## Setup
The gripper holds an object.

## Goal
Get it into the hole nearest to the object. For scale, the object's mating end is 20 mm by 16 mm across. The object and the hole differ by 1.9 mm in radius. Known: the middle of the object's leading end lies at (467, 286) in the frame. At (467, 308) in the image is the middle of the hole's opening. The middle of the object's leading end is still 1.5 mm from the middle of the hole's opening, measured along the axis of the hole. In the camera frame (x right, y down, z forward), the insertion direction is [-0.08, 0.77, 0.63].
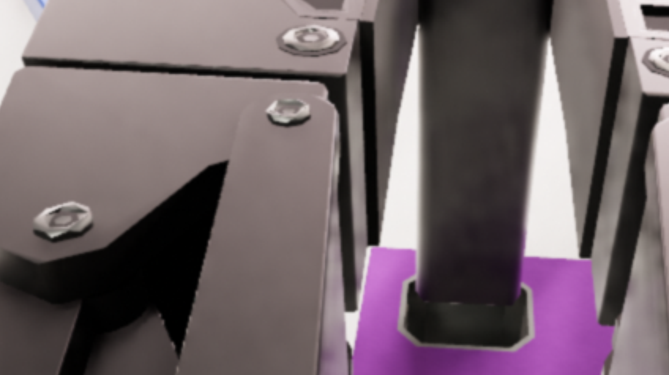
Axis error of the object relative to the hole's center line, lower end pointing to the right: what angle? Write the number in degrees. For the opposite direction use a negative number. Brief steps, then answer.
Lower end at (467, 286)
50 mm back along its center line: (481, 57)
If it were straight, that would be at (487, 58)
The difference has a component of 5.4 px to the left
At about 6.19 px/mm, that's 5.4 / 6.19 = 0.9 mm
Its tail end leans asin(0.9 / 50) = 1° that way, so its lower end points to the right
Answer: 1
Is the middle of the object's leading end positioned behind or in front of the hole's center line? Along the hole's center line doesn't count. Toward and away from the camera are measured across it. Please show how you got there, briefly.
Lower end at (467, 286), hole at (467, 308)
Gap along the axis ≈ 1.5 mm
Pushed straight in, it lands at (467, 292)
Its miss has a component of 16.3 px away from the viewer
Scale that way ≈ 3.47 px/mm
Offset = 16.3 / 3.47 = 4.7 mm
Answer: Behind
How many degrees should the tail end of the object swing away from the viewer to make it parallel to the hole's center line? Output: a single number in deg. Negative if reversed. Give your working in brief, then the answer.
Lower end at (467, 286)
50 mm back along its center line: (481, 57)
If it were straight, that would be at (487, 58)
The difference has a component of 0.5 px away from the viewer
At about 2.86 px/mm, that's 0.5 / 2.86 = 0.2 mm
Its tail end leans asin(0.2 / 50) = 0° that way
Answer: 0
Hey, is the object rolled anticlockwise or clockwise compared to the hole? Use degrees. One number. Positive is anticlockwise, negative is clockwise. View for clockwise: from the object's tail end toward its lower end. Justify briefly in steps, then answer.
Across its lower end, its midline runs from (425, 284) to (510, 288)
Matched to the hole, that would run from (425, 284) to (510, 288)
So it's rolled about 0°
Answer: 0
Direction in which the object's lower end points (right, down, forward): [-0.06, 0.78, 0.63]
